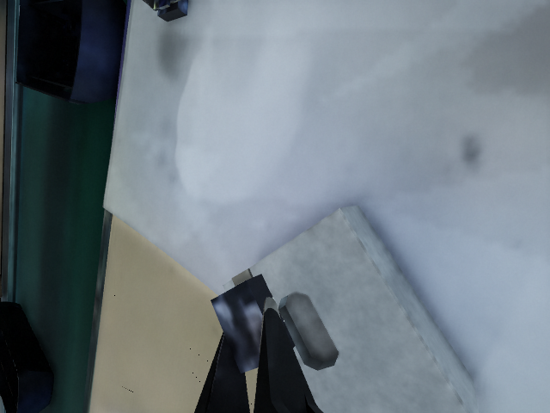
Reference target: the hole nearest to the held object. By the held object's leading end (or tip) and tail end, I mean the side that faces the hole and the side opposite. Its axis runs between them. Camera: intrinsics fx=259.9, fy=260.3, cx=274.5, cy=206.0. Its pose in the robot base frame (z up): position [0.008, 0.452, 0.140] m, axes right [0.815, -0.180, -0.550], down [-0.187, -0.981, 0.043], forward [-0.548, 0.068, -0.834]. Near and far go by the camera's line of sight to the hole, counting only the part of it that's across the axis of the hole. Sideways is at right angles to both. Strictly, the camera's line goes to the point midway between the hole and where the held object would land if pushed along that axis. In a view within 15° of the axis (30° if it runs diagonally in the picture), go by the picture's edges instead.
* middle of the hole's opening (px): [306, 330]
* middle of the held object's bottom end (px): [263, 313]
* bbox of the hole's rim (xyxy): [278, 292, 337, 370]
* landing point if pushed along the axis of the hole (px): [302, 288]
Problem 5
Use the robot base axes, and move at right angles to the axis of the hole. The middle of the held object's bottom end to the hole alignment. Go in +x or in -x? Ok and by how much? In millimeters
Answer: 2 mm -x
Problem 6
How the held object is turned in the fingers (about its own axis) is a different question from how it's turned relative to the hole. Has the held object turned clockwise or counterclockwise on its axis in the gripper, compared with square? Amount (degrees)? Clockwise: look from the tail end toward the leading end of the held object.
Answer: 1 degree clockwise
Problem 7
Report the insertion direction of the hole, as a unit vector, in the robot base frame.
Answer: [0.00, 0.00, -1.00]
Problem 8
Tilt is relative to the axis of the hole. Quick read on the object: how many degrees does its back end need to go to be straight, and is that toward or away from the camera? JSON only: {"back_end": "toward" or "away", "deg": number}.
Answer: {"back_end": "away", "deg": 3}
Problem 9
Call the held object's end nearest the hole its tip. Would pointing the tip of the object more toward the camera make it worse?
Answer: No
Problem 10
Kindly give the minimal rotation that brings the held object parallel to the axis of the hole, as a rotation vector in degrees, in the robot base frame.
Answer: [1, -3, 0]
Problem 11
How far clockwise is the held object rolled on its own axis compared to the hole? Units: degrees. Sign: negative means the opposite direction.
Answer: 2
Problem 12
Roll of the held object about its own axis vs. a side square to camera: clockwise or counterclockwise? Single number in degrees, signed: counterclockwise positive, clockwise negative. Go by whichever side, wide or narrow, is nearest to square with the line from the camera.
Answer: -7
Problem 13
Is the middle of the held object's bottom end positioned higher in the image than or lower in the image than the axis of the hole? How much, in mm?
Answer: 15 mm higher
